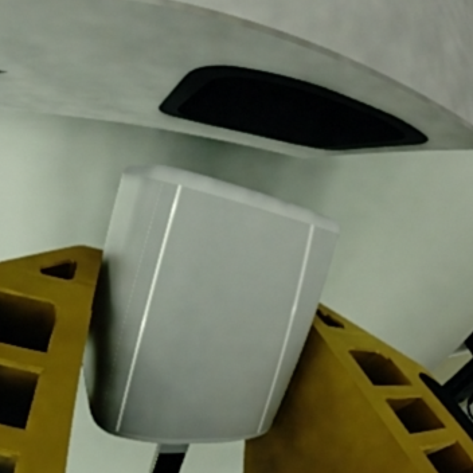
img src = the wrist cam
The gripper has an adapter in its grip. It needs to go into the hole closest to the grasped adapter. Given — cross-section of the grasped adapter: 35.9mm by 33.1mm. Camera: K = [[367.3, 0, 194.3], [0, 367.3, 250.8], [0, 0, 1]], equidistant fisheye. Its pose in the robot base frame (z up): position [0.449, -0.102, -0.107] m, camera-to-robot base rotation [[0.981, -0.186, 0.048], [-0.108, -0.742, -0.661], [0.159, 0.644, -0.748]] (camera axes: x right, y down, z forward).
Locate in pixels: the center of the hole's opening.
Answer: [287, 120]
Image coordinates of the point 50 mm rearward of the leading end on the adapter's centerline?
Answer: [162, 422]
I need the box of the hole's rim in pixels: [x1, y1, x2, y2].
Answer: [179, 77, 404, 146]
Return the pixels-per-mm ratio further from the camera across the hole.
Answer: 1.2
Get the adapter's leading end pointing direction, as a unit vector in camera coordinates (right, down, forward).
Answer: [0.26, -0.95, -0.14]
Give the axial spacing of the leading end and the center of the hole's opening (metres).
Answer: 0.0159 m
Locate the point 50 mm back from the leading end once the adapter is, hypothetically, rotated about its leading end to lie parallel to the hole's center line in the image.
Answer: [191, 426]
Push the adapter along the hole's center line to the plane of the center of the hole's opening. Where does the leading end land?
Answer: [241, 104]
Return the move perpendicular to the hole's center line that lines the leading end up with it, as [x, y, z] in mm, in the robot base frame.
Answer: [9.8, -5.1, -2.1]
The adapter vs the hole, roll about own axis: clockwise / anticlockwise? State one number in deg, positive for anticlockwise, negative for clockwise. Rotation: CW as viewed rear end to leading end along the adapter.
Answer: -5
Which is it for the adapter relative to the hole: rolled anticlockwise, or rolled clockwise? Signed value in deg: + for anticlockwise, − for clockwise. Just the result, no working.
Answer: -5
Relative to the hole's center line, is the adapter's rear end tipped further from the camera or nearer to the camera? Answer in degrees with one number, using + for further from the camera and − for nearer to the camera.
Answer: -1
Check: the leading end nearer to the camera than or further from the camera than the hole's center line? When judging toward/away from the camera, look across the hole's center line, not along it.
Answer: nearer
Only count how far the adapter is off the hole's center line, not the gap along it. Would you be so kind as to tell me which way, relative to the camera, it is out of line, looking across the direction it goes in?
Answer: Toward the camera
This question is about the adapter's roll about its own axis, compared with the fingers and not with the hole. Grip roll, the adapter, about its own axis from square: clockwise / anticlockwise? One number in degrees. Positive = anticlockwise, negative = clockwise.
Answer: -6
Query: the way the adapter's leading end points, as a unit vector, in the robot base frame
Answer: [0.43, 0.77, -0.47]
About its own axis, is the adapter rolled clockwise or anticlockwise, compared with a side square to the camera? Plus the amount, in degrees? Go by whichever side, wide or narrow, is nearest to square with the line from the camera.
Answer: clockwise, 25 deg
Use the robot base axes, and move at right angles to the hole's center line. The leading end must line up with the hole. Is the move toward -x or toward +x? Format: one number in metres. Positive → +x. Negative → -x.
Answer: +0.0098
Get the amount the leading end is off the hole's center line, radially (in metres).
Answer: 0.0112 m
